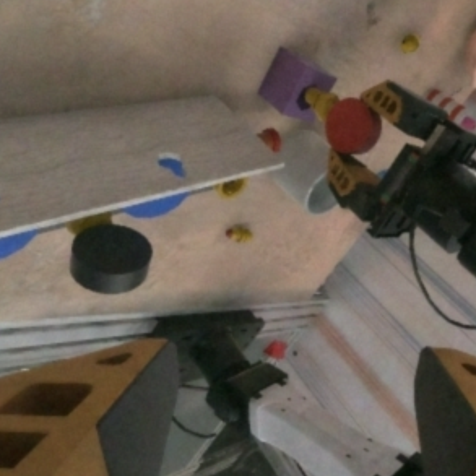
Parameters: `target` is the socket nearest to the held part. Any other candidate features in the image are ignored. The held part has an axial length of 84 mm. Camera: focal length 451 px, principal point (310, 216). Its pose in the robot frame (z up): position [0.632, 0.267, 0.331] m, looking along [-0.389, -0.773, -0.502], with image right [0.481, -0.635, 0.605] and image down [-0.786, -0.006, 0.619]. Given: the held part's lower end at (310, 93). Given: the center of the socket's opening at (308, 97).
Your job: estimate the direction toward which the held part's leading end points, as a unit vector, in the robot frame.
[-0.01, 0.05, -1.00]
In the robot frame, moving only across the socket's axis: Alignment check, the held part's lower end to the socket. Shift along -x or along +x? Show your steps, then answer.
Move toward the bottom of the picture ≈ 3.5 mm, along [-0.97, 0.23, 0.00]
Move to the far side ≈ 3.6 mm, along [-0.23, -0.97, 0.00]
x: 3.5 × -0.97 + 3.6 × -0.23 = -4.2 mm
Answer: -x
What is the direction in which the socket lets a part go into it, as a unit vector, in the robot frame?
[0.00, 0.00, -1.00]
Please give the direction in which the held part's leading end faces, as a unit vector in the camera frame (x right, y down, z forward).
[-0.64, -0.61, 0.47]
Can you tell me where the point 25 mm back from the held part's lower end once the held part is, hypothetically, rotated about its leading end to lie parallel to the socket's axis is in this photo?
(326, 107)
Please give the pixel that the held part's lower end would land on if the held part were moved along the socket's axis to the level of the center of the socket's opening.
(308, 92)
